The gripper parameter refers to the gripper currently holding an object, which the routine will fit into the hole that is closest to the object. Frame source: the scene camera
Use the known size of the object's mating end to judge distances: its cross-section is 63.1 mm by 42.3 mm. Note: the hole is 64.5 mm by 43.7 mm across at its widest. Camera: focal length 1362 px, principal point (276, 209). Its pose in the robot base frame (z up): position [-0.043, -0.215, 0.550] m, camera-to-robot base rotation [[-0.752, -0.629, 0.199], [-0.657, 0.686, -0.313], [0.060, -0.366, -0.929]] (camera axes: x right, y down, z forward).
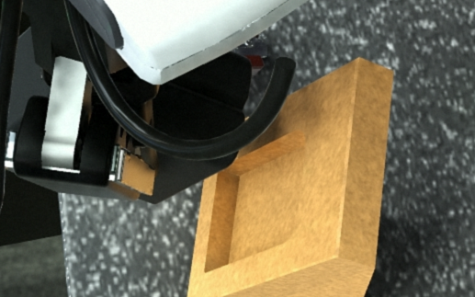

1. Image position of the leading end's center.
(205, 132)
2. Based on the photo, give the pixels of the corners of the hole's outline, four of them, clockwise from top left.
(218, 168), (308, 123), (294, 239), (203, 273)
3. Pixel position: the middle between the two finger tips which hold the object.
(139, 112)
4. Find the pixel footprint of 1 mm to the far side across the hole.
1.2
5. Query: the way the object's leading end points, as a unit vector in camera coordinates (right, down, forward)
[0.84, 0.29, 0.45]
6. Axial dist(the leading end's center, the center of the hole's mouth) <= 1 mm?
No
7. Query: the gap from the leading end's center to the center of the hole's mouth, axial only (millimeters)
28.5
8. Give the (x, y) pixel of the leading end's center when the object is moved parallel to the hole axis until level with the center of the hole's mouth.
(271, 155)
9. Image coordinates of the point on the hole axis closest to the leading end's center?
(187, 179)
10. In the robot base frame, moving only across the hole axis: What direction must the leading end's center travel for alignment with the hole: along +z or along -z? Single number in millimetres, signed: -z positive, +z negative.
8.4
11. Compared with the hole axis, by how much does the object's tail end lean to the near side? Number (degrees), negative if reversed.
-1
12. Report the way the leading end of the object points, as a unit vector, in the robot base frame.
[-0.73, -0.50, -0.47]
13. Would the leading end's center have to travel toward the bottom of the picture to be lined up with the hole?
Yes
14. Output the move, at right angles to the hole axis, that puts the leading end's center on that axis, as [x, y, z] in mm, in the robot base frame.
[-5.4, 15.5, -8.4]
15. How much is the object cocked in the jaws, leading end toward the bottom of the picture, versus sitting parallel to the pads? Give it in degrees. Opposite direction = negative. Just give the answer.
-2
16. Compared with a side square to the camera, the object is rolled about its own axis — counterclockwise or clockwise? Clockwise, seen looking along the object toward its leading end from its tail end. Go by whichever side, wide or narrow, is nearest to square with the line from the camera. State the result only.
Counterclockwise
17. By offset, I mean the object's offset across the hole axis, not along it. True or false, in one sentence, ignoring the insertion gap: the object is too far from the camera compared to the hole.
False, it is not too far from the camera.
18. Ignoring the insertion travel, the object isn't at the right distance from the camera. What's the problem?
It's too close to the camera.
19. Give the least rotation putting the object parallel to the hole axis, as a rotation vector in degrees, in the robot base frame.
[0, -1, 1]
